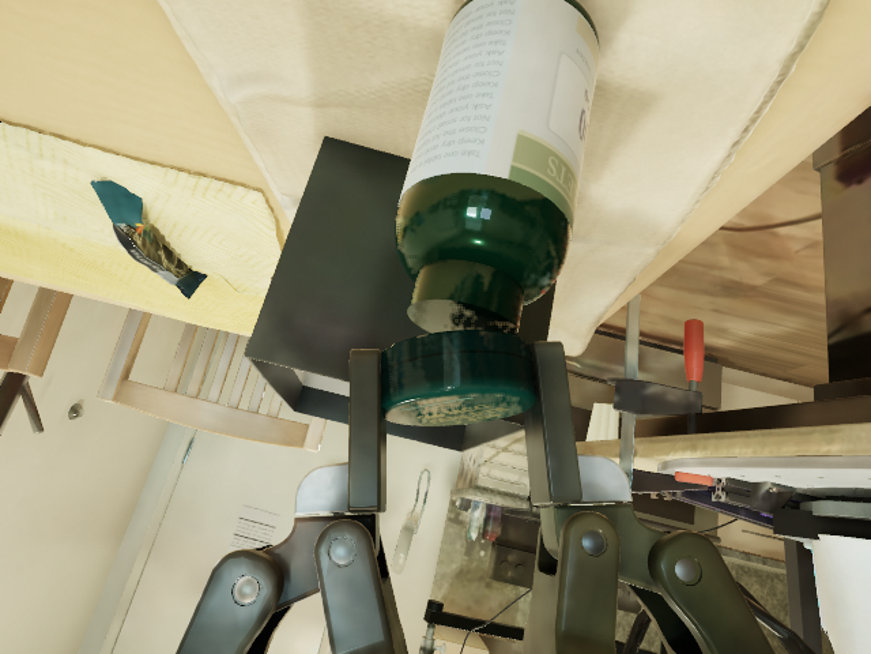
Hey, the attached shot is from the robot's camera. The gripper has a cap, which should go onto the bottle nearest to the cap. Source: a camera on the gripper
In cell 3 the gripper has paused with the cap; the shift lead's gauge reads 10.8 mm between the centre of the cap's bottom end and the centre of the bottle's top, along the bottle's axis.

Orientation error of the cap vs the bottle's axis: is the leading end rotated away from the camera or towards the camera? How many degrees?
1.9° away
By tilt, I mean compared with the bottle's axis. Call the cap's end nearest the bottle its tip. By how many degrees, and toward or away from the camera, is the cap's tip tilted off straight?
1.9 degrees, away from the camera.
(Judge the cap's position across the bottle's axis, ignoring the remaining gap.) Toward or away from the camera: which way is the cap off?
Toward the camera
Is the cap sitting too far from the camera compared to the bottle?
No
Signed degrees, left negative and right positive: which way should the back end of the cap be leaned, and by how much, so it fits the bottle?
-16.7°
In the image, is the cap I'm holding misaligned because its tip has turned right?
No
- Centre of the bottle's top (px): [461, 324]
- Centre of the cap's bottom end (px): [453, 357]
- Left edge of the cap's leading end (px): [375, 361]
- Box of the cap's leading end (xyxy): [375, 328, 531, 378]
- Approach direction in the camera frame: [0.22, -0.92, 0.33]
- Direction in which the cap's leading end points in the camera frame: [-0.07, -0.93, 0.36]
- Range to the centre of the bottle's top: 13.7 cm
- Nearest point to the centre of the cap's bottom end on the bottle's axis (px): [453, 361]
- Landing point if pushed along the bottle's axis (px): [461, 318]
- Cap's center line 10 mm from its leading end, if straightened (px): [445, 394]
